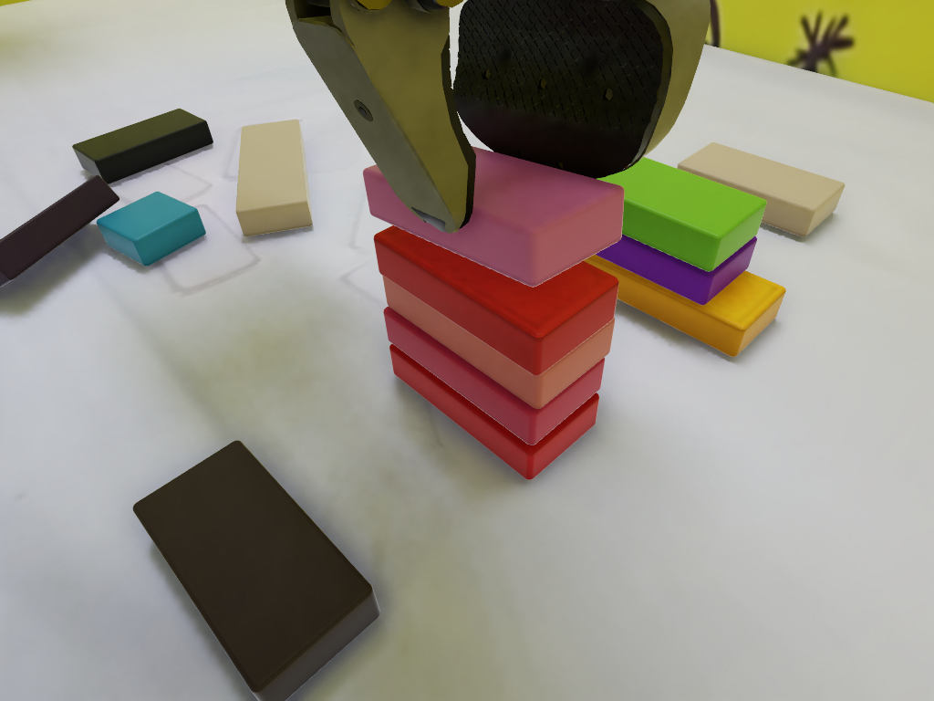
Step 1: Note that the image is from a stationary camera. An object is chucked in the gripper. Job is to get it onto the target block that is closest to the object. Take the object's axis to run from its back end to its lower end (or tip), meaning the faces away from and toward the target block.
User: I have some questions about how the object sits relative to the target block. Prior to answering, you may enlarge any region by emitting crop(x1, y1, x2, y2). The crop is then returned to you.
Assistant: crop(350, 30, 740, 420)
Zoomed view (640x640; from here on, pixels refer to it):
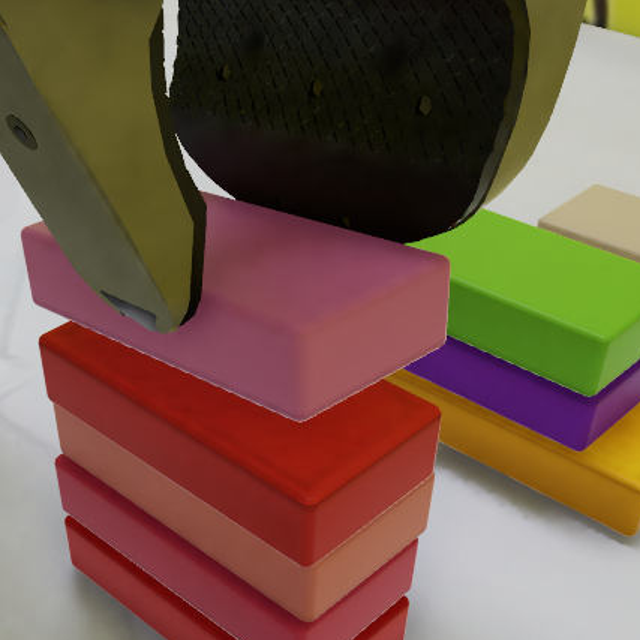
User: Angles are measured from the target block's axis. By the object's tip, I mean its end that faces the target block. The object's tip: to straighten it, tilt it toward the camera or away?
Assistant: Away, by 7.5°.
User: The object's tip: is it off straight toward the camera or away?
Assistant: Toward, by 7.5°.
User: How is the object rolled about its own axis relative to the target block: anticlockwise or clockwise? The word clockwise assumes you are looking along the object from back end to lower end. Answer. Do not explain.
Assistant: Clockwise
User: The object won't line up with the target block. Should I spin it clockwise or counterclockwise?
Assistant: Spin it 1.8° counterclockwise.
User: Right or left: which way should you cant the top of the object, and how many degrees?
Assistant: Right, 2.5 degrees
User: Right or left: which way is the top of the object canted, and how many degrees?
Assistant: Left, 2.5 degrees
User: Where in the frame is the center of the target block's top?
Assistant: [227, 369]
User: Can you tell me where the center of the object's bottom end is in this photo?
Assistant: [223, 324]
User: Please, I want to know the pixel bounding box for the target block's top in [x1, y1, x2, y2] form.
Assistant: [31, 267, 450, 507]
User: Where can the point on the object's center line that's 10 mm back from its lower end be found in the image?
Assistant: [218, 258]
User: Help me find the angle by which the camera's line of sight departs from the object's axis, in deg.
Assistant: 65.9°
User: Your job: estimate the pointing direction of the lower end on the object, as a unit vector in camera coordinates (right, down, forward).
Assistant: [0.09, 0.81, 0.58]
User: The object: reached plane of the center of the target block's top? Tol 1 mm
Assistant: No
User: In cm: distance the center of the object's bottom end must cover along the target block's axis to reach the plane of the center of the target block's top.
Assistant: 0.77 cm
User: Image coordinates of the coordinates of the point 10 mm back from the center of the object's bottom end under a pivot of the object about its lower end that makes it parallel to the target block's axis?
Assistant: [221, 262]
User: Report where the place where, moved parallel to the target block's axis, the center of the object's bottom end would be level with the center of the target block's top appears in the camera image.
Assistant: [224, 368]
